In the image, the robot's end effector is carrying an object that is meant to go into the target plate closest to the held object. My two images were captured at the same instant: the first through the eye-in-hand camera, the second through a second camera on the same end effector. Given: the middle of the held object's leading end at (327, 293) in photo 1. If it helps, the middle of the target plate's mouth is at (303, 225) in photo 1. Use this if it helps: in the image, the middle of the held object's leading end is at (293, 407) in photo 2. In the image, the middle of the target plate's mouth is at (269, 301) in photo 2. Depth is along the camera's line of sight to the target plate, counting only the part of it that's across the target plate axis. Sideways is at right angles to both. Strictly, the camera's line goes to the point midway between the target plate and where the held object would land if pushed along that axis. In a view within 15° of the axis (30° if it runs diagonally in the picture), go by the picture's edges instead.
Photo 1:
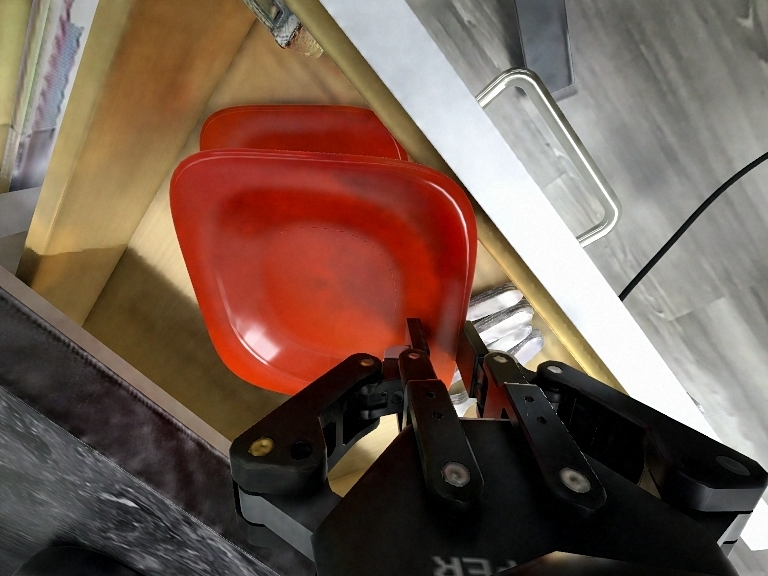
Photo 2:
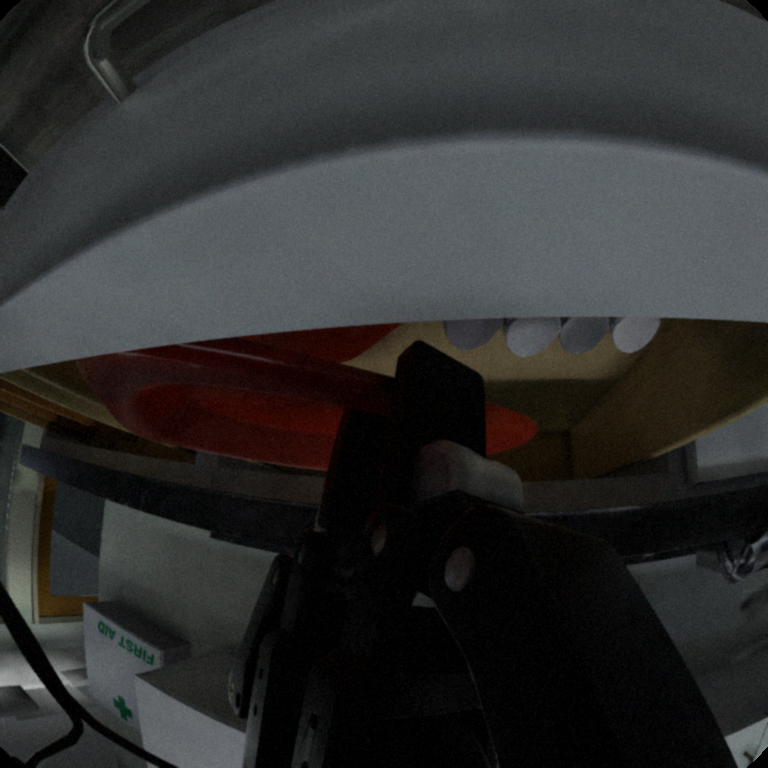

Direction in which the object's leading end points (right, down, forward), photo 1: [0.20, -0.50, 0.84]
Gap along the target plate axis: 71.0 mm
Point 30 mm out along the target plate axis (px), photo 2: (258, 347)
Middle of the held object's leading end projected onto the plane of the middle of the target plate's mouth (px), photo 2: (318, 265)
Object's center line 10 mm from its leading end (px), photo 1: (320, 303)
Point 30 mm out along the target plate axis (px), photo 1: (284, 239)
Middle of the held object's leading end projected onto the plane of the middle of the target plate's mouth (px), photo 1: (362, 247)
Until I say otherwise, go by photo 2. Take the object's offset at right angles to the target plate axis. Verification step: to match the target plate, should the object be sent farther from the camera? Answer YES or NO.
YES
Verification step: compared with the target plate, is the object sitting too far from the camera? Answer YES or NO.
NO
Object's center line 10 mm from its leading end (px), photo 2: (290, 431)
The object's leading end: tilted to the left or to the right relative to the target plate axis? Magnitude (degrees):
1° left
